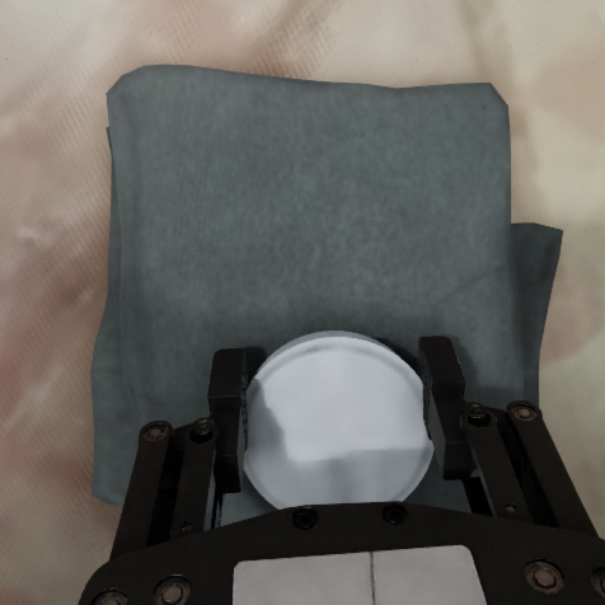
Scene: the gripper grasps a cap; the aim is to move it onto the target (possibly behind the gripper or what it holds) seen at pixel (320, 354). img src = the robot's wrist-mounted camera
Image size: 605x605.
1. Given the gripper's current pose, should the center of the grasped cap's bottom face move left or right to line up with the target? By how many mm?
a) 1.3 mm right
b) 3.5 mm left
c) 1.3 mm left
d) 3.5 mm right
c
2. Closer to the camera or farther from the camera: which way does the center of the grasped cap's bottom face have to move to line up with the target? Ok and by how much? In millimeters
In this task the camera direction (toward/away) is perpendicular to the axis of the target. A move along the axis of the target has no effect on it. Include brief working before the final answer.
Leading end at [333, 418], target at [320, 354]
Gap along the axis ≈ 4.3 mm
Pushed straight on, it lands at [332, 411]
Its miss has a component of 58.6 px farther from the camera
Scale that way ≈ 3.39 px/mm
Offset = 58.6 / 3.39 = 17.3 mm
=> Closer, 17.3 mm
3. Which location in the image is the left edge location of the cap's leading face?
[243, 430]
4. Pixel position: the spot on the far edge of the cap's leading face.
[344, 502]
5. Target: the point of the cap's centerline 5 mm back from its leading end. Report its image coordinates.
[334, 426]
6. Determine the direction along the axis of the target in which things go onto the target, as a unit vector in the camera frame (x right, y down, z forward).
[0.00, -0.23, 0.97]
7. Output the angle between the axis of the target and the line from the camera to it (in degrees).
20 deg
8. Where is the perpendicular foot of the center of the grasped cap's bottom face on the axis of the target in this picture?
[320, 360]
